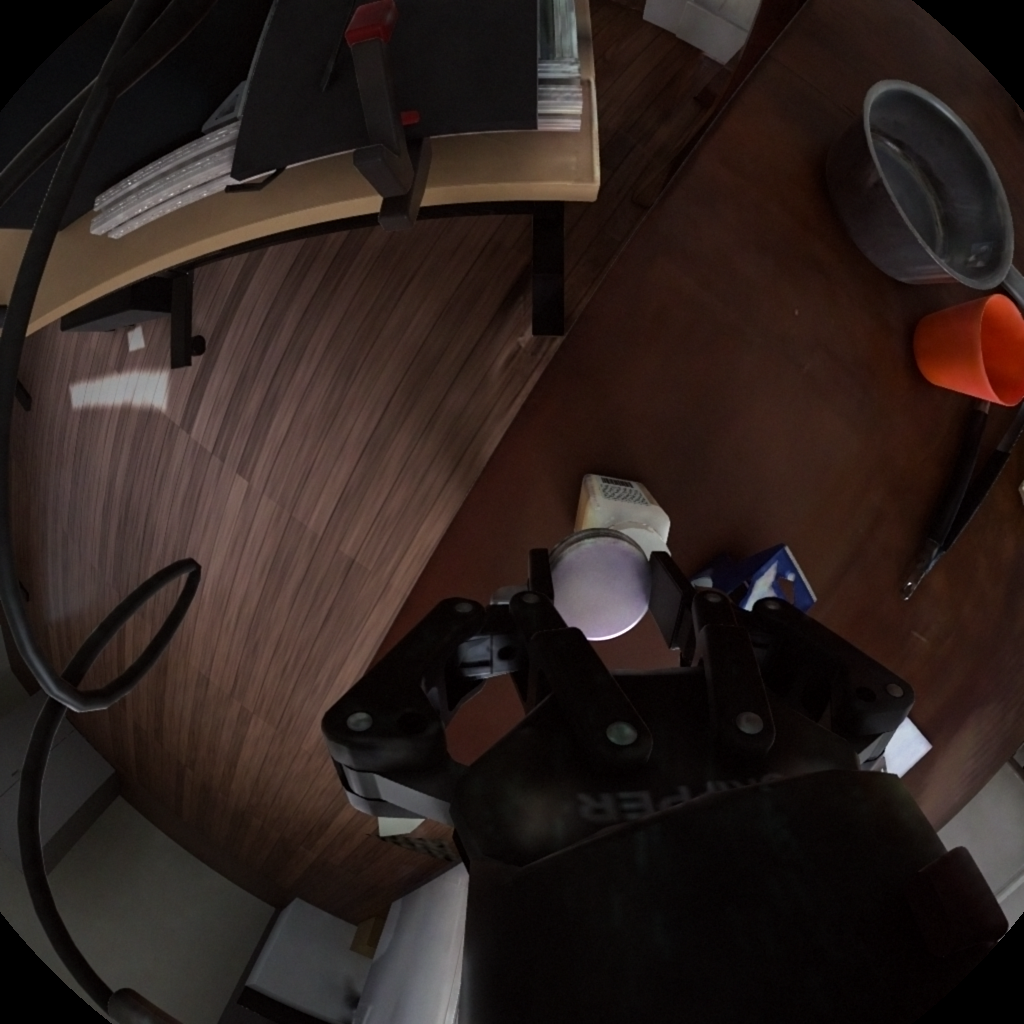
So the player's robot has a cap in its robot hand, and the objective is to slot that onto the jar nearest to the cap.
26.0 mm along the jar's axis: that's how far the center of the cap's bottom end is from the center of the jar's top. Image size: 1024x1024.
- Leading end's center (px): [595, 581]
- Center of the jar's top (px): [630, 568]
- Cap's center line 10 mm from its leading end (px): [599, 591]
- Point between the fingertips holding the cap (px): [597, 569]
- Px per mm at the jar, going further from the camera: 2.0
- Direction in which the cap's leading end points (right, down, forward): [0.02, -0.23, 0.97]
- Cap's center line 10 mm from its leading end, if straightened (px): [597, 592]
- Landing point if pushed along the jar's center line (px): [591, 557]
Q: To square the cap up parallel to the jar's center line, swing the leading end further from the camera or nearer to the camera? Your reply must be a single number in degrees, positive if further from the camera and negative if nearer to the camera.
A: -1
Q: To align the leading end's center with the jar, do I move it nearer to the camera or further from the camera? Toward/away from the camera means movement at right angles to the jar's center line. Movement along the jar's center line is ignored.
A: Further
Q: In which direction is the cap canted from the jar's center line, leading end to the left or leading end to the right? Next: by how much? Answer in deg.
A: 6 degrees left
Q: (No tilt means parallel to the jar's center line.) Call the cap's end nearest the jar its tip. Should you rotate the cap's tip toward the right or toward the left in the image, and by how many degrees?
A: Toward the right, 6°
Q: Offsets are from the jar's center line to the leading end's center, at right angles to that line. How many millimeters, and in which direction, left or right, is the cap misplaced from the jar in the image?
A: 15.8 mm, left
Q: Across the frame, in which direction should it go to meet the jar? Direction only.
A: right
